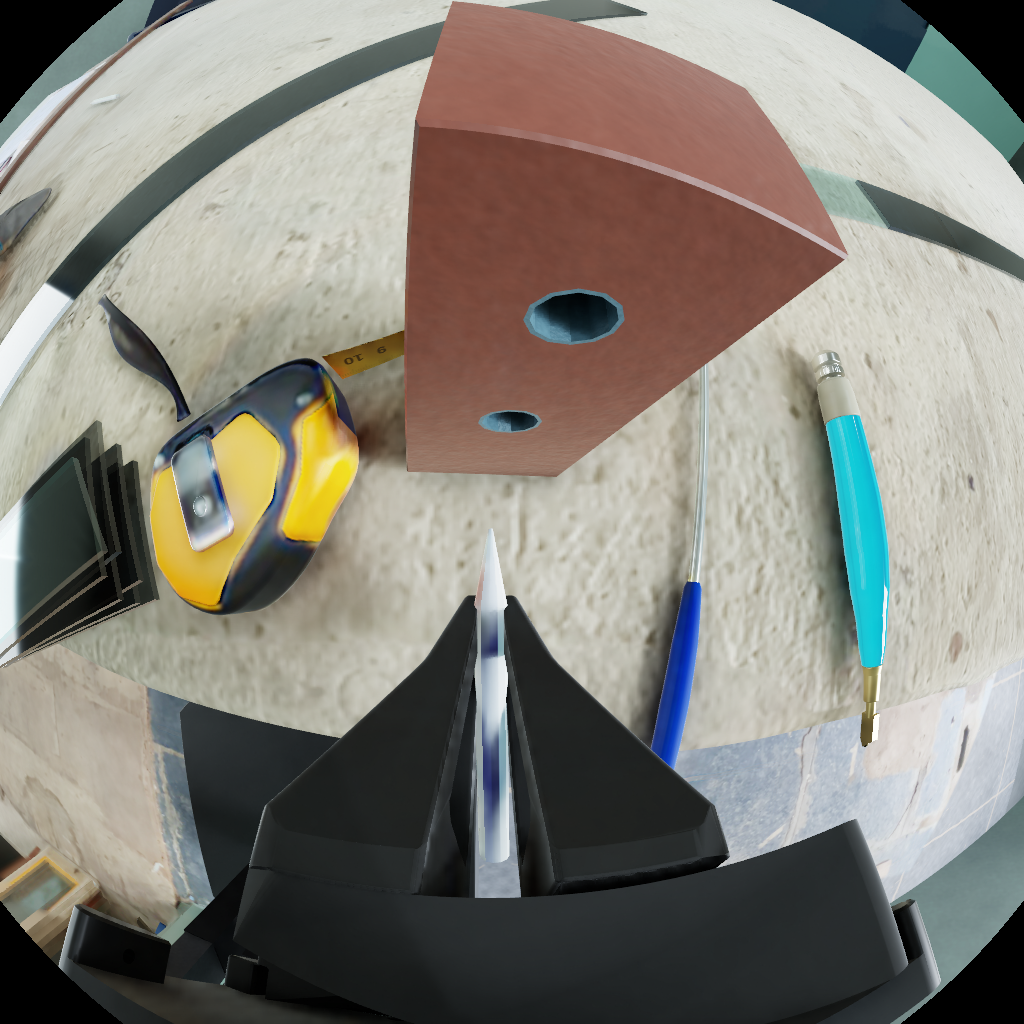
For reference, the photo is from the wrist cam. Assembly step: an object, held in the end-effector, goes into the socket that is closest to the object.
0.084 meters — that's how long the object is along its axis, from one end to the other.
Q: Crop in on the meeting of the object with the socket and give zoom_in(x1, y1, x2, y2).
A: zoom_in(330, 400, 710, 780)
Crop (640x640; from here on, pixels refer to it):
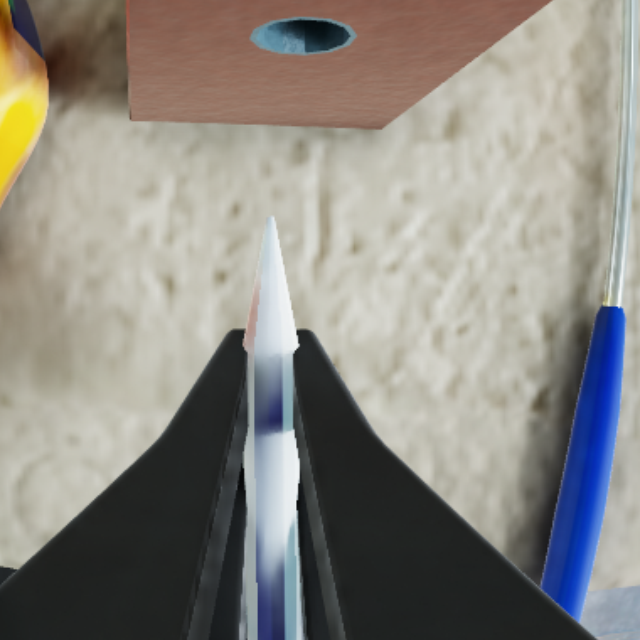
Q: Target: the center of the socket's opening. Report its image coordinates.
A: (303, 37)
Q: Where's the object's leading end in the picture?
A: (270, 216)
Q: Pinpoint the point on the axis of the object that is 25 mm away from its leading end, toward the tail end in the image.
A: (270, 399)
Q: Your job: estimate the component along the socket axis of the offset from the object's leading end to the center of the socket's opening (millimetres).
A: 23
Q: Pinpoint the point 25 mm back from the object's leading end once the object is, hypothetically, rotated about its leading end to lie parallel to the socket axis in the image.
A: (273, 399)
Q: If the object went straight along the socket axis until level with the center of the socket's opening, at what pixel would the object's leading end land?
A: (269, 55)
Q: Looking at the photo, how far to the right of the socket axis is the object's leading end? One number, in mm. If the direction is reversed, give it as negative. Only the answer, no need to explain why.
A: -5
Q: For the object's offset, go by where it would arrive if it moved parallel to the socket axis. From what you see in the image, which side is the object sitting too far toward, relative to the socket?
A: The left
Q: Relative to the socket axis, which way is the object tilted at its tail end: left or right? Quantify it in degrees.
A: 1° left
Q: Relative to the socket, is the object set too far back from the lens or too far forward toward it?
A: Too far back from the lens, 7 mm.
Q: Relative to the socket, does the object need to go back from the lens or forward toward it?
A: Forward toward the lens, 7 mm.
